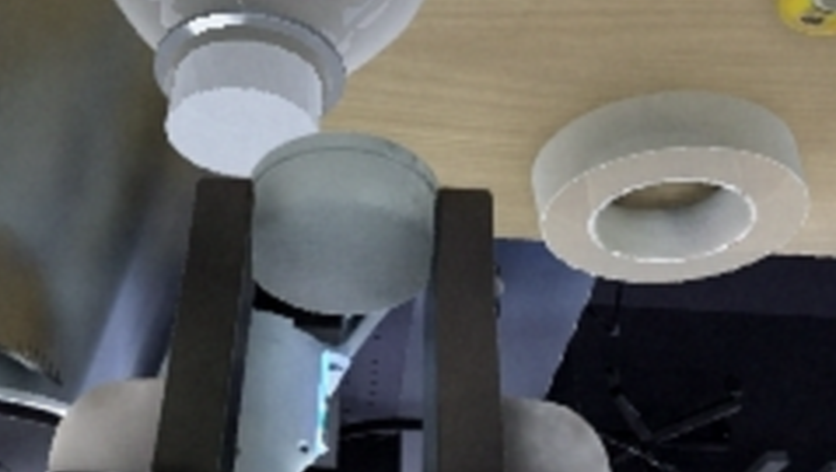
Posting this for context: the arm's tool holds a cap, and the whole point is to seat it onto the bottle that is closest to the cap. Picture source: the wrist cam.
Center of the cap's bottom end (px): x=344, y=197
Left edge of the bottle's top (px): x=164, y=129
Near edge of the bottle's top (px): x=242, y=88
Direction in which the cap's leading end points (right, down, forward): [0.04, -0.66, 0.75]
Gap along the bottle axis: 6.7 mm
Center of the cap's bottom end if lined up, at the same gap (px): x=237, y=174
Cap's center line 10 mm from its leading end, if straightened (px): x=341, y=260
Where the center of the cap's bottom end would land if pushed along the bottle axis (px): x=345, y=158
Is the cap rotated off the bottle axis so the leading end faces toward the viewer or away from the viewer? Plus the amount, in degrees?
Away, 7.9°
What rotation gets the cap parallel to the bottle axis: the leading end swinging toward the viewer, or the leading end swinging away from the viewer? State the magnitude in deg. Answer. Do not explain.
Toward, 7.9°
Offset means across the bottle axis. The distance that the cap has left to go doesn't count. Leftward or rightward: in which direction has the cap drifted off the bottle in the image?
Rightward
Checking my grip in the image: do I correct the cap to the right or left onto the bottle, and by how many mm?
Left, 15.5 mm
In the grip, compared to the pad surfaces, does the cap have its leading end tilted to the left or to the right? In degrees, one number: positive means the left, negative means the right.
0.0
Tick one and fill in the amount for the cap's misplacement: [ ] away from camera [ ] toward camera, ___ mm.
Away from camera, 3.8 mm
